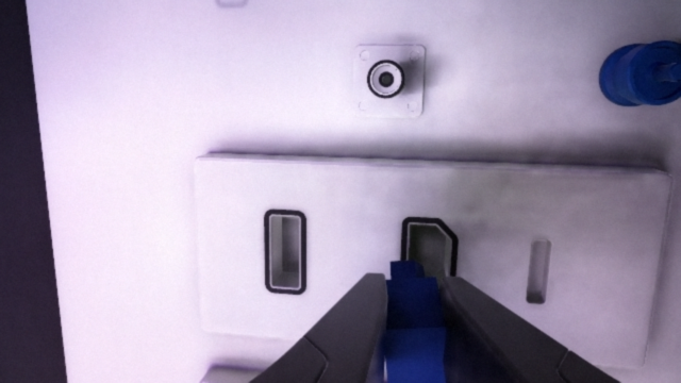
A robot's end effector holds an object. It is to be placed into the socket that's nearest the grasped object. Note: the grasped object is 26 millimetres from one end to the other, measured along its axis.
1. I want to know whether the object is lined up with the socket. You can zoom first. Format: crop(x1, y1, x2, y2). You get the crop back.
crop(310, 153, 540, 383)
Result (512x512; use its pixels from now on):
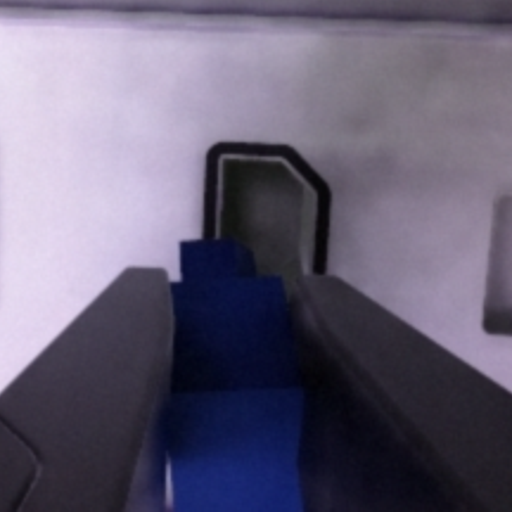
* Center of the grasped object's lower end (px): [219, 300]
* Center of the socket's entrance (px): [264, 240]
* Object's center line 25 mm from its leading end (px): [237, 470]
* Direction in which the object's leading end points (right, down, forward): [0.06, -0.44, 0.89]
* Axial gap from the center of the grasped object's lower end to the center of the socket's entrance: 3.6 mm
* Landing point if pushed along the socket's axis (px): [219, 287]
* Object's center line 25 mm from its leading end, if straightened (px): [219, 409]
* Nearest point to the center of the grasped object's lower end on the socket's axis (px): [265, 251]
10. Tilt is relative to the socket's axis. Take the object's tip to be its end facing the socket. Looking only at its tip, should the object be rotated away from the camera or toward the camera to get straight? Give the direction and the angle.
Away from the camera, 15°
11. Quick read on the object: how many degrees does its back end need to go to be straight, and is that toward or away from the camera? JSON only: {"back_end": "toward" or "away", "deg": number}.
{"back_end": "toward", "deg": 15}
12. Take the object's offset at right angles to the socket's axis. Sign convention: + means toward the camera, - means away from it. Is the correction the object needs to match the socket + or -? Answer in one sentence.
The correction is +.
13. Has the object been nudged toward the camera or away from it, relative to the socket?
Away from it
